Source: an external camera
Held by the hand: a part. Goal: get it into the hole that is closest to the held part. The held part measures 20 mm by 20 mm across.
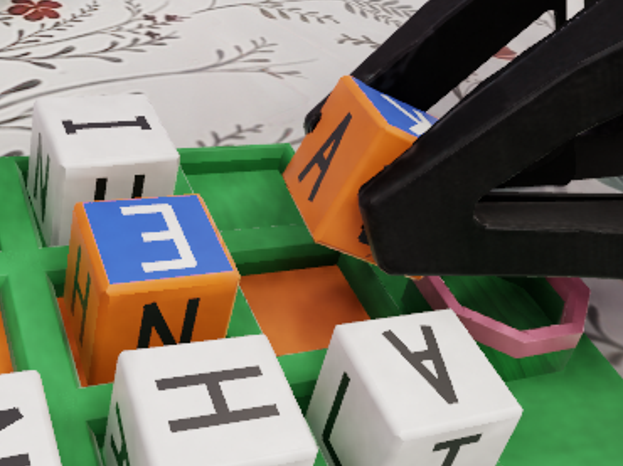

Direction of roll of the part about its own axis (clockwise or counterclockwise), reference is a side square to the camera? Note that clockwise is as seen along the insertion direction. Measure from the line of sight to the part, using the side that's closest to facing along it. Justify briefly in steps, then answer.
Across its leading end, its midline runs from (293, 208) to (398, 249)
Square to the camera, that would run from (292, 194) to (402, 265)
So it's rolled about 32° counterclockwise
Answer: counterclockwise

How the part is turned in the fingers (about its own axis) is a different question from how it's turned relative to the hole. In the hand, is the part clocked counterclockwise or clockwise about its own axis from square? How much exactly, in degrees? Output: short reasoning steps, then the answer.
Across its leading end, its midline runs from (293, 208) to (398, 249)
Square in the fingers, that would run from (295, 211) to (396, 246)
So it's rolled about 6° clockwise
Answer: clockwise, 6°

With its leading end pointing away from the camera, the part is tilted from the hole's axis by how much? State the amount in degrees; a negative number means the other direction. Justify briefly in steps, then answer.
If it were straight, the part would be seen about 54° from end-on
It's seen about 71° from end-on
Its upper end leans 71 - 54 = 17° farther from the camera, so its leading end points closer to the camera
Answer: -17

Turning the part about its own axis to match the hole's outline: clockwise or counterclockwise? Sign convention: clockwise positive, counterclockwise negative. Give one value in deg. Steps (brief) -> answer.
Across its leading end, its midline runs from (293, 208) to (398, 249)
Matched to the hole, that would run from (297, 215) to (393, 242)
So it's rolled about 12° clockwise
Answer: -12

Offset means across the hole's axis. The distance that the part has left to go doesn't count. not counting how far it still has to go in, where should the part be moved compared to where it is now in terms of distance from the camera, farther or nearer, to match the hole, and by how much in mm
farther, 2.9 mm

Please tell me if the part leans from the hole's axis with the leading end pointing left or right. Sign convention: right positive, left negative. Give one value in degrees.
-14

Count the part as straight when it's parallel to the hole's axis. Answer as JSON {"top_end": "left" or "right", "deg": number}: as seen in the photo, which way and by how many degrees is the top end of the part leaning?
{"top_end": "right", "deg": 14}
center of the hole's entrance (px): (313, 292)
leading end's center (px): (347, 229)
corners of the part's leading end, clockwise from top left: (277, 177), (378, 218), (421, 285), (310, 243)
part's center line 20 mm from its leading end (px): (416, 121)
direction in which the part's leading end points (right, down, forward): [-0.50, 0.83, 0.26]
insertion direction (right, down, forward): [-0.22, 0.82, 0.52]
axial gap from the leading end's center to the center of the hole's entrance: 16.5 mm
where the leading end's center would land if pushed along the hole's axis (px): (322, 307)
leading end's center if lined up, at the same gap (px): (337, 214)
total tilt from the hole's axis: 22°
